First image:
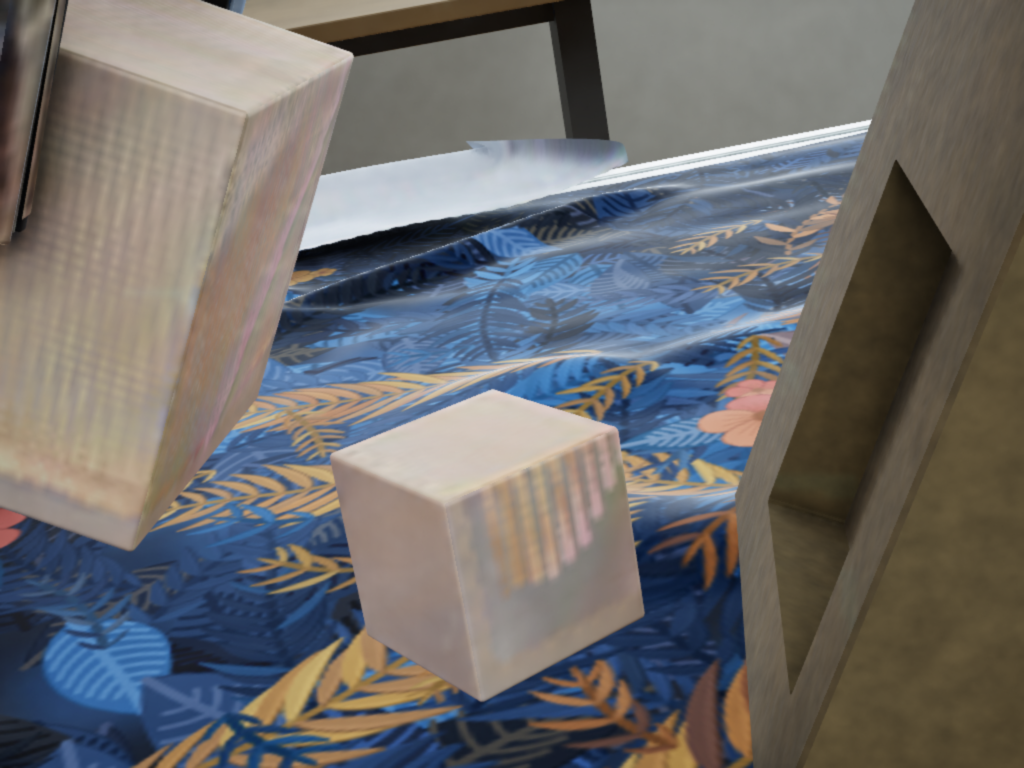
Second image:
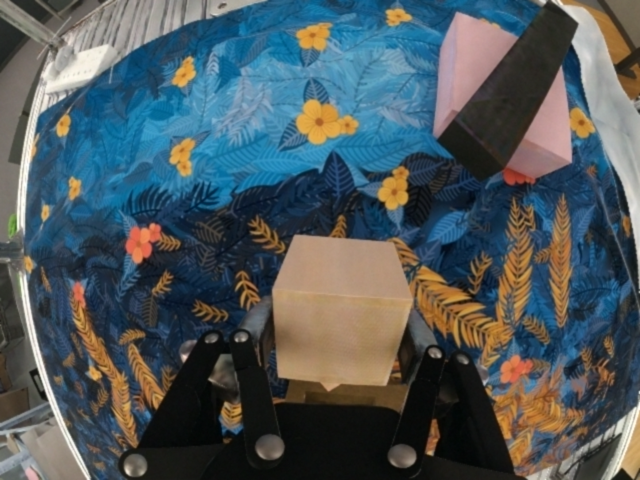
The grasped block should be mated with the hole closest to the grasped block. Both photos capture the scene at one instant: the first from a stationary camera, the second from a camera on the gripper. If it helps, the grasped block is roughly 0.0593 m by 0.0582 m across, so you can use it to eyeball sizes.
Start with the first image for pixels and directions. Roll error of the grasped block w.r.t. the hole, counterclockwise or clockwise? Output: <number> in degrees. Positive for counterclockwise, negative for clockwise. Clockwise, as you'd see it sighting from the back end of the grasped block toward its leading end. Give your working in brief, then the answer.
Across its leading end, its midline runs from (202,467) to (309,78)
Matched to the hole, that would run from (204,465) to (308,79)
So it's rolled about 1° counterclockwise
So: 1
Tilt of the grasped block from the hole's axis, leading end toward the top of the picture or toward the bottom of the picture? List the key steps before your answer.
Leading end at (253,282)
30 mm back along its center line: (46,211)
If it were straight, that would be at (44,219)
The difference has a component of 9.2 px toward the top of the picture
At about 7.31 px/mm, that's 9.2 / 7.31 = 1.3 mm
Its back end leans asin(1.3 / 30) = 2° that way, so its leading end points toward the bottom of the picture
So: Down
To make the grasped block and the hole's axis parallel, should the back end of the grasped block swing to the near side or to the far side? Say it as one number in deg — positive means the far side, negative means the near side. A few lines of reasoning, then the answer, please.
Leading end at (253,282)
30 mm back along its center line: (46,211)
If it were straight, that would be at (44,219)
The difference has a component of 0.4 px to the near side
At about 2.4 px/mm, that's 0.4 / 2.4 = 0.2 mm
Its back end leans asin(0.2 / 30) = 0° that way
So: 0
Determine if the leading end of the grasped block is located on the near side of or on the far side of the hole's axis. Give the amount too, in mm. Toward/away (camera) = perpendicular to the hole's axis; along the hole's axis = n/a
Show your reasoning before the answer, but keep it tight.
The first image: leading end at (253,282), hole at (847,405)
The second image: leading end at (334,346), hole at (338,422)
Let g be the gap along the axis, d the offset away from the first image's camera, and s the offset downward in the first image
s ≈ 7.1 mm
In the first image it looks 80.8 mm out along the axis: 0.98 g + 0.2 d = 80.8
In the second image it looks -10.2 mm across the axis (right is positive): 0.91 d - 0.41 s = -10.2
Solving: g = 84.1 mm, d = -8.0 mm
So: 8.0 mm to the near side
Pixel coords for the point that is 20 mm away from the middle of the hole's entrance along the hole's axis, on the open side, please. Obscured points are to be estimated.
(711,365)
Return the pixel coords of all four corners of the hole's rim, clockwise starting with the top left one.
(895,158), (962,267), (790,697), (767,500)
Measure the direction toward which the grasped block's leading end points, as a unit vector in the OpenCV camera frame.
[0.95, 0.33, 0.00]
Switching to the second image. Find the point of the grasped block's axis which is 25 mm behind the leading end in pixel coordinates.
(338,315)
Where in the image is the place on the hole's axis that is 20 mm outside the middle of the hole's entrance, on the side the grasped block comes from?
(340,409)
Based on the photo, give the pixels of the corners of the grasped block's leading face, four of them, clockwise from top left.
(294,312), (378,319), (386,386), (277,377)
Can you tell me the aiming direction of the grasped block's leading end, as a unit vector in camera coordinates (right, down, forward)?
[-0.05, 0.91, 0.41]
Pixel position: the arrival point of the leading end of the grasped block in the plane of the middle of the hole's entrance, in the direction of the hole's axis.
(326,417)
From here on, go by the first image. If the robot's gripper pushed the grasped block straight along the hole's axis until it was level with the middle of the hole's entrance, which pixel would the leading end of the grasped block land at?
(844,458)
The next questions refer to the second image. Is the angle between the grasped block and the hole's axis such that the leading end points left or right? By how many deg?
1° left
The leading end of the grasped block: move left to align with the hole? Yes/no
No
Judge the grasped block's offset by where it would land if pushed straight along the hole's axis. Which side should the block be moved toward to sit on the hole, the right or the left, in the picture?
right
